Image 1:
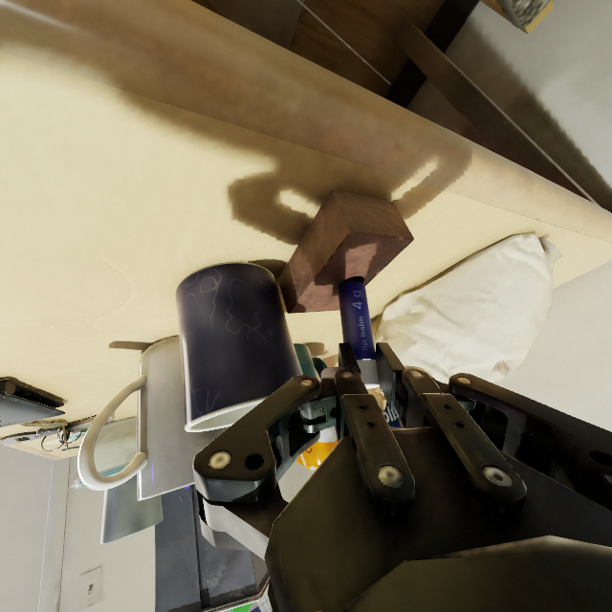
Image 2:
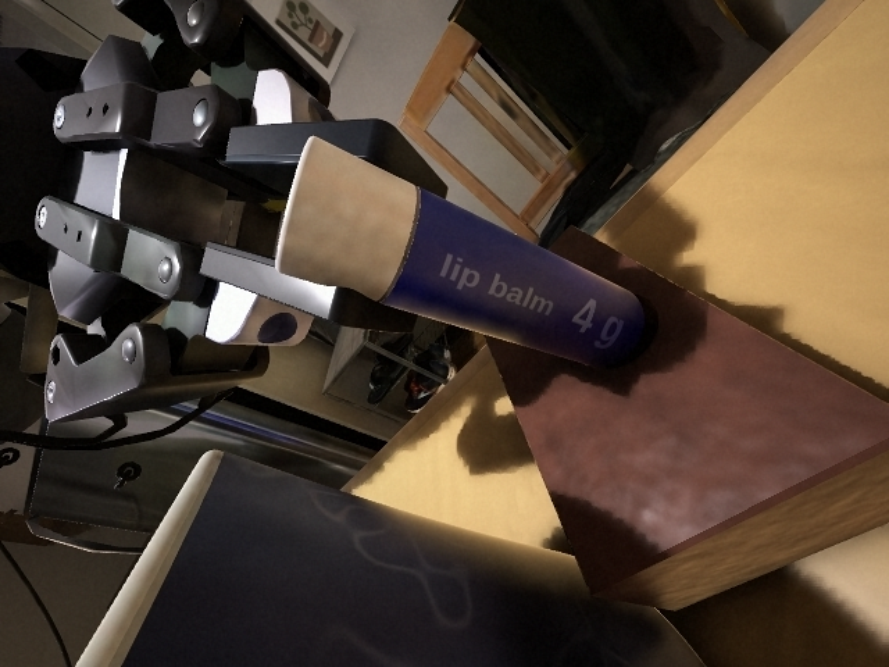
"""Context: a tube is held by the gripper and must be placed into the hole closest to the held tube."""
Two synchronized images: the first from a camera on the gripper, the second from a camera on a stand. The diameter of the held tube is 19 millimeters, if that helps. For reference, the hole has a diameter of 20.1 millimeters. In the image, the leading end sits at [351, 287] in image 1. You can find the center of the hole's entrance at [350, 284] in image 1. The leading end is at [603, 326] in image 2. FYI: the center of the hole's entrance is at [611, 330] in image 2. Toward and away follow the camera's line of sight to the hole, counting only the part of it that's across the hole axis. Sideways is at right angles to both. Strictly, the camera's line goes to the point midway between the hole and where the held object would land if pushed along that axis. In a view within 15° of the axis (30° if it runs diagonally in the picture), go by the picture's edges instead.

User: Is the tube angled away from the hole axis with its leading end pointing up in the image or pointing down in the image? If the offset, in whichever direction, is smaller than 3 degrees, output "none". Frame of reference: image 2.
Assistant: Up
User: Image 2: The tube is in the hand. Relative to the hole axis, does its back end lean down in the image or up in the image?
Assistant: Down
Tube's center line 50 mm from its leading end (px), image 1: [360, 359]
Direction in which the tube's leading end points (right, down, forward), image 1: [-0.05, -0.91, 0.40]
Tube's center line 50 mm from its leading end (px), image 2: [405, 250]
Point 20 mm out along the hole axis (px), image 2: [558, 286]
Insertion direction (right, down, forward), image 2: [0.78, 0.46, 0.42]
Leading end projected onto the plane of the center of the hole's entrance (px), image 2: [610, 332]
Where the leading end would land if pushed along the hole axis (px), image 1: [350, 284]
